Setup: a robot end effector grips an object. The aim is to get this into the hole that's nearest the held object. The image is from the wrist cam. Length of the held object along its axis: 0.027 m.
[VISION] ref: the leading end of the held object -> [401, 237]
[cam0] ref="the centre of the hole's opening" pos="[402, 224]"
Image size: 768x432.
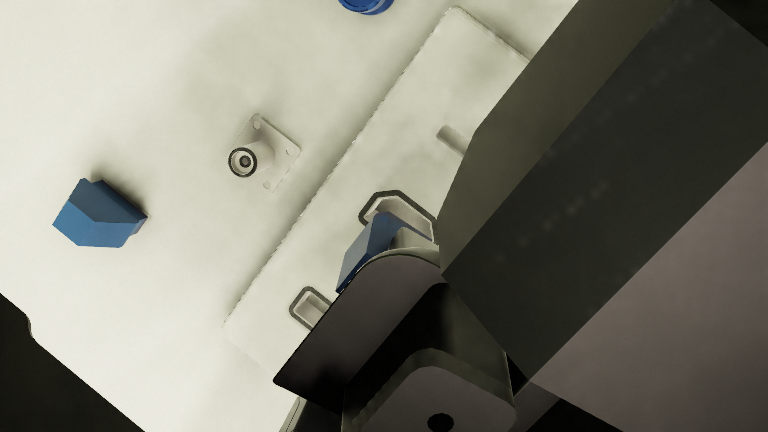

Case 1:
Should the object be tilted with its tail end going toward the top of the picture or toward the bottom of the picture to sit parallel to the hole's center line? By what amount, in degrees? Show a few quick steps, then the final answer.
Leading end at [401, 237]
10 mm back along its center line: [397, 258]
If it were straight, that would be at [393, 247]
The difference has a component of 11.5 px toward the bottom of the picture
At about 4.25 px/mm, that's 11.5 / 4.25 = 2.7 mm
Its tail end leans asin(2.7 / 10) = 16° that way, so its leading end points toward the top of the picture
Answer: 16° up
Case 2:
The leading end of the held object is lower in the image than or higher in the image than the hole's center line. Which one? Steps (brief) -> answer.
Leading end at [401, 237], hole at [402, 224]
Gap along the axis ≈ 30.6 mm
Pushed straight in, it lands at [422, 211]
Its miss has a component of 13.3 px toward the top of the picture
Scale that way ≈ 3.55 px/mm
Offset = 13.3 / 3.55 = 3.7 mm
Answer: higher
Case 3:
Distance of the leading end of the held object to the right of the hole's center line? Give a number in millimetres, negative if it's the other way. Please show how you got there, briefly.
Leading end at [401, 237], hole at [402, 224]
Gap along the axis ≈ 30.6 mm
Pushed straight in, it lands at [422, 211]
Its miss has a component of 19.9 px right
Scale that way ≈ 3.58 px/mm
Offset = 19.9 / 3.58 = 5.6 mm
Answer: 5.6
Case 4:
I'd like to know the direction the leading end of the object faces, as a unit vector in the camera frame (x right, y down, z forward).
[0.10, -0.46, 0.88]
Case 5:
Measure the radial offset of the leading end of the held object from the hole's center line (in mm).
6.7
